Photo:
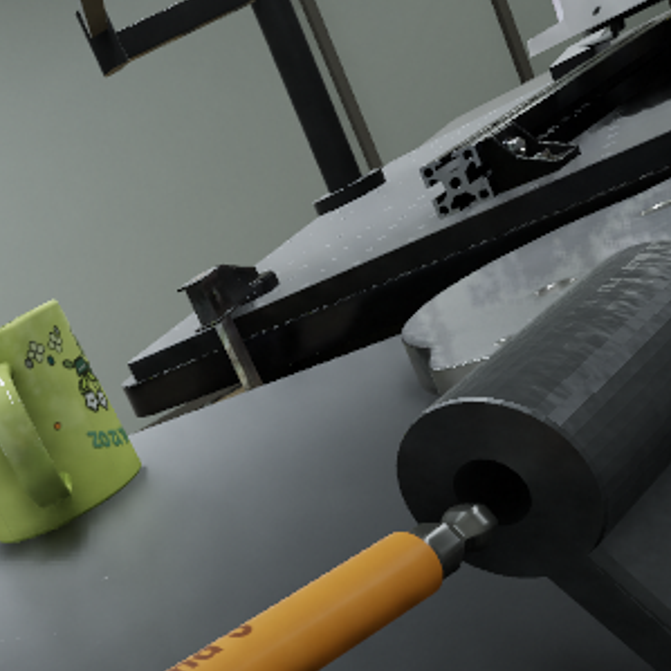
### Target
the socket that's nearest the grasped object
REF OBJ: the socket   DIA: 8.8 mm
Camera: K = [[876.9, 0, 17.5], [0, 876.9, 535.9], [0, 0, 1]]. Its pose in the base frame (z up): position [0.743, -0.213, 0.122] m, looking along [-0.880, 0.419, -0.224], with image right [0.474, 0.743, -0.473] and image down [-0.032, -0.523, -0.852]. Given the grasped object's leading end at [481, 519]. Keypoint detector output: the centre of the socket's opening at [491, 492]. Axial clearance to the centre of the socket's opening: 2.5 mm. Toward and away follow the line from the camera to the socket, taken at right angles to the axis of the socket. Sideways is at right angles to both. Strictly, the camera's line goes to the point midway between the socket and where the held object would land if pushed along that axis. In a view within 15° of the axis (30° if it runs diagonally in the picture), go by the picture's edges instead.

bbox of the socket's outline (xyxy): [453, 459, 531, 525]
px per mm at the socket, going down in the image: 9.4
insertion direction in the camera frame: [0.74, -0.52, 0.42]
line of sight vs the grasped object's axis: 43°
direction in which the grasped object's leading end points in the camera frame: [0.83, -0.41, 0.38]
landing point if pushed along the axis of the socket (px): [492, 508]
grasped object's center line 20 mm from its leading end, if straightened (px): [381, 618]
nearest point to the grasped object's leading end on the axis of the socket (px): [479, 504]
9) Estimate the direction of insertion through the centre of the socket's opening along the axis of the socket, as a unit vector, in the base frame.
[0.00, 1.00, 0.00]
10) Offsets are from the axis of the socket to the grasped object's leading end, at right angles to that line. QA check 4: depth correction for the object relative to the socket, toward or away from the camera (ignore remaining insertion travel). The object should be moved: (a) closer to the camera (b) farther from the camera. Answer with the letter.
a
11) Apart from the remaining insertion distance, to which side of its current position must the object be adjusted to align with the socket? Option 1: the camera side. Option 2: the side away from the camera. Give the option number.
1
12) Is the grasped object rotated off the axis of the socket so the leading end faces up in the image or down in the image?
down
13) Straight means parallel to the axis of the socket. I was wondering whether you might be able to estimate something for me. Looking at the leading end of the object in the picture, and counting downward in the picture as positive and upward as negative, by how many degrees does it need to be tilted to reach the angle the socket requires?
-8°
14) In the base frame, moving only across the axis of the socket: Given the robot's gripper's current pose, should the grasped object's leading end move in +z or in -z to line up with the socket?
+z
